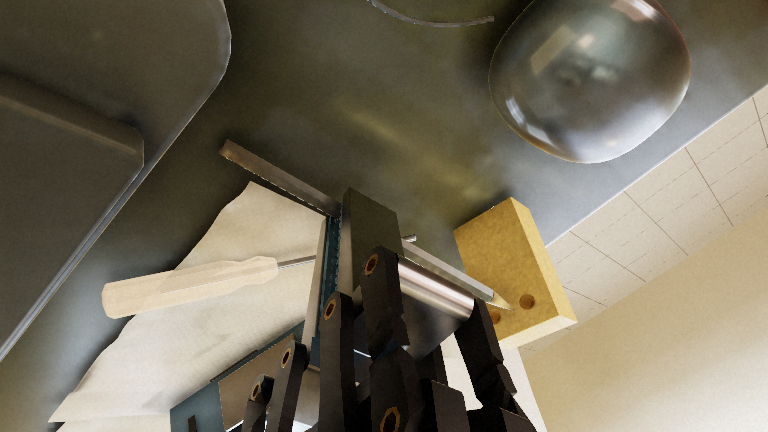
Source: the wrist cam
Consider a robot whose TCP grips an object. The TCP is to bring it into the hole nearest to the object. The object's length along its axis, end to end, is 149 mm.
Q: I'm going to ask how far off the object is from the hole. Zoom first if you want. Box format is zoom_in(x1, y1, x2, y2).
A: zoom_in(450, 260, 550, 360)
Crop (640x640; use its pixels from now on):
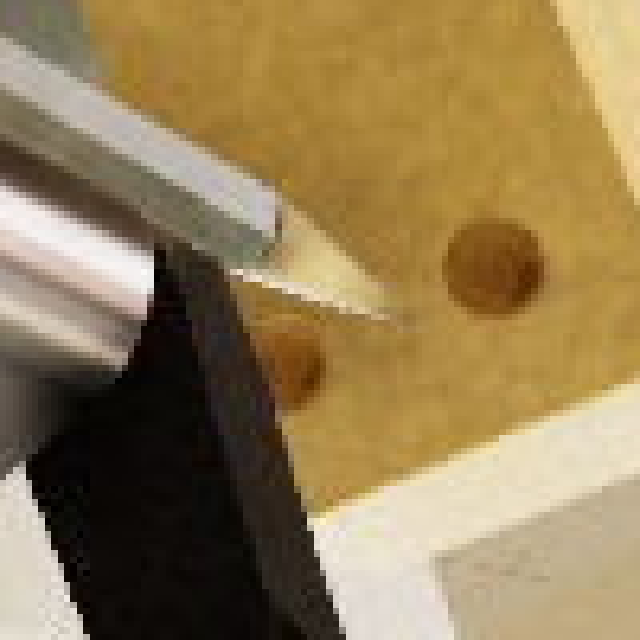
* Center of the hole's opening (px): (492, 266)
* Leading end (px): (409, 322)
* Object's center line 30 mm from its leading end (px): (103, 150)
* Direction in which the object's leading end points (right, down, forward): [0.82, 0.47, 0.33]
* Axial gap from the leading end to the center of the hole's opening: 0.0046 m
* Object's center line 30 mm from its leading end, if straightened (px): (200, 249)
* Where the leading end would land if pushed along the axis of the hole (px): (438, 332)
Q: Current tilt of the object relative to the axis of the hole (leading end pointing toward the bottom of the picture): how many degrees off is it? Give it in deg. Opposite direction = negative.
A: 8
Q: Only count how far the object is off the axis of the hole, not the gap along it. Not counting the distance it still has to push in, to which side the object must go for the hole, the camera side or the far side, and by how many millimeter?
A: To the camera side, 2.5 mm.
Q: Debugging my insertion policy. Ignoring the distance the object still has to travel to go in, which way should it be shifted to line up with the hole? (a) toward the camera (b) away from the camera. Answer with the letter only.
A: a
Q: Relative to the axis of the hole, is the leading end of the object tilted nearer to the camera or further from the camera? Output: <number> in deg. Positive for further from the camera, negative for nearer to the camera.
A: -23
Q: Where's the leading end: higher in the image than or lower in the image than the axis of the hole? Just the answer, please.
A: Lower
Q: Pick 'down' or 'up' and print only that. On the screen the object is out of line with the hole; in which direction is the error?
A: down
